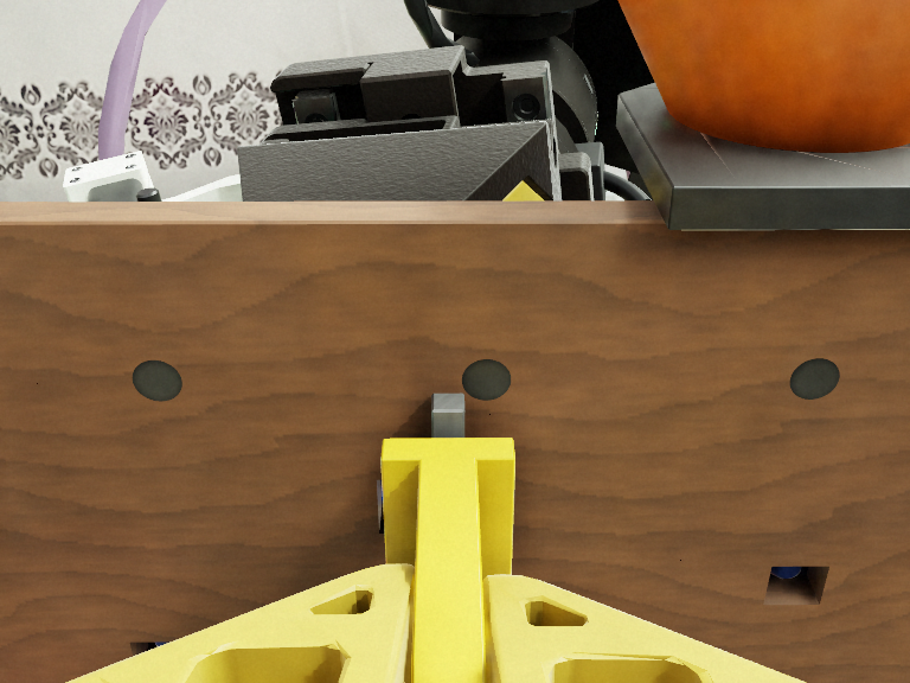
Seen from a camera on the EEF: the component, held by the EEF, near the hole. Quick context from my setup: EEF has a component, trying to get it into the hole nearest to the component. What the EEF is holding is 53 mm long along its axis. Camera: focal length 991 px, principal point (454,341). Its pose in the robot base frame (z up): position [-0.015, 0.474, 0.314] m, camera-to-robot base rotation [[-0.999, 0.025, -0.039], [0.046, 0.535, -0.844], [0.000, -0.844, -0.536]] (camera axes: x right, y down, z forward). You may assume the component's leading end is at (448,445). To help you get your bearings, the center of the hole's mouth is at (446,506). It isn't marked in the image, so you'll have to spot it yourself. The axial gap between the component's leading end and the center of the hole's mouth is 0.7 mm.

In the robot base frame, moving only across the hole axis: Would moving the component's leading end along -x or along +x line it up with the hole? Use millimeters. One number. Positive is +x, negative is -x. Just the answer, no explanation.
0.3
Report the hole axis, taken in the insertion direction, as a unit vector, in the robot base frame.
[-0.04, -1.00, -0.02]
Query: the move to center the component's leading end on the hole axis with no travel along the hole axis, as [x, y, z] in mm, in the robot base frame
[0.3, 0.2, -10.6]
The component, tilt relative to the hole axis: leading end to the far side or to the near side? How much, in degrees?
1° to the far side
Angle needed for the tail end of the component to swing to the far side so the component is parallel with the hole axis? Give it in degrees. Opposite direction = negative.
1
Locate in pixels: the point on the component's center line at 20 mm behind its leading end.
(448,554)
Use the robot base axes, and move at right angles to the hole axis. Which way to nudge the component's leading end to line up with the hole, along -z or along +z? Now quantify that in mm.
10.6 mm -z
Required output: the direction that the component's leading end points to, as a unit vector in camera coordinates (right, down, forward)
[-0.01, -0.50, 0.86]
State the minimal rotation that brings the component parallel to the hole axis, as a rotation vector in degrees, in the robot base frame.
[-1, 0, 0]
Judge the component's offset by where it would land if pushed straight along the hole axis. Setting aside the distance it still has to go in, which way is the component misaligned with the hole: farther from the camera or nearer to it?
Nearer
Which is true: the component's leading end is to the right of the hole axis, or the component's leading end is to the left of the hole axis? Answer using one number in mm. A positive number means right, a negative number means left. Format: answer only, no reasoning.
0.3
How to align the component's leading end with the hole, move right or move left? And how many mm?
0.3 mm left
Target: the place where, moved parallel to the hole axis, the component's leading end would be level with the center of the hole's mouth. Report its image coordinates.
(448,441)
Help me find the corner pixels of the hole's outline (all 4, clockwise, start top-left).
(377,480), (514,480), (512,531), (379,532)
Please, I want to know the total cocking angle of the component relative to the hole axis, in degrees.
1
